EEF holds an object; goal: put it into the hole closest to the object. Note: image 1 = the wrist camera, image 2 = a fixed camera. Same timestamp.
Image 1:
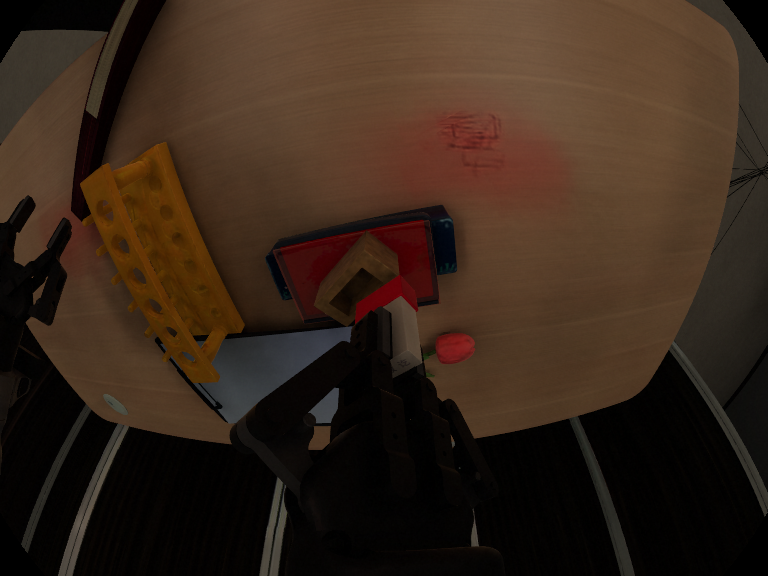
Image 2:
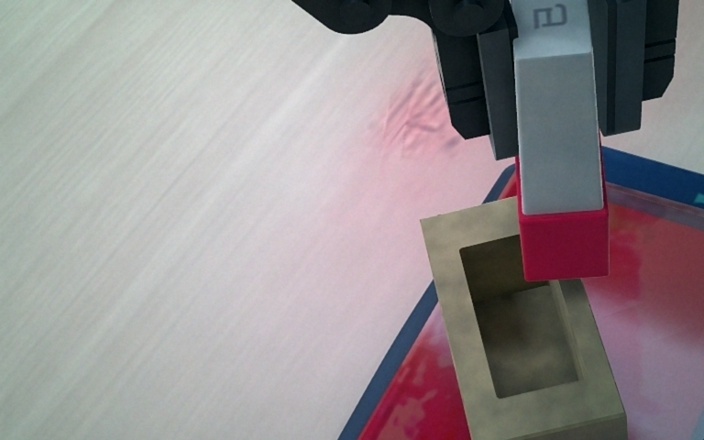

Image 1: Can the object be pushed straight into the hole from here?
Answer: Not yet. Roll the object 11 deg counterclockwise, as seen from its rear end. Move the object 21 mm left and 5 mm away from the camera. Then push it straight in.
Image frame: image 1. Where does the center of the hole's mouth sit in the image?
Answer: [355, 293]
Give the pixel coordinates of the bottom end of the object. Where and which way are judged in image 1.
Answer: [385, 297]
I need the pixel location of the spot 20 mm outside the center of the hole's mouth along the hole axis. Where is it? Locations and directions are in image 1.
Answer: [353, 310]
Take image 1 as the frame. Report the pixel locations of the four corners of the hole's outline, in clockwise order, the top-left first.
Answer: [361, 267], [383, 282], [349, 316], [328, 303]
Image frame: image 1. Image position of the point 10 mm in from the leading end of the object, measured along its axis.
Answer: [385, 306]
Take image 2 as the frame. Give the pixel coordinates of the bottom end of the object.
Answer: [561, 208]
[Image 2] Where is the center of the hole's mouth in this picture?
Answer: [520, 310]
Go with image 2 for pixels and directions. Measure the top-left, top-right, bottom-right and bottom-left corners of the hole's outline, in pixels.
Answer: [458, 248], [542, 228], [589, 378], [497, 399]
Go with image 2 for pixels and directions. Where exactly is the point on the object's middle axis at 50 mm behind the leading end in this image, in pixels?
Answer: [551, 43]
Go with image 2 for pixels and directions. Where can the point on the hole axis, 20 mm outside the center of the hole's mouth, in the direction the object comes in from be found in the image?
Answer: [511, 256]
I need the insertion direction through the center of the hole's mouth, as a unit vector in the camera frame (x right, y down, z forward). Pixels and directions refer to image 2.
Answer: [0.19, 0.60, 0.78]
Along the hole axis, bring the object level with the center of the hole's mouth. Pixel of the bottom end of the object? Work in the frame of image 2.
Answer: [564, 235]
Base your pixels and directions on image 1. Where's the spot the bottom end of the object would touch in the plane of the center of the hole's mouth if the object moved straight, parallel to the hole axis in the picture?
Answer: [385, 289]
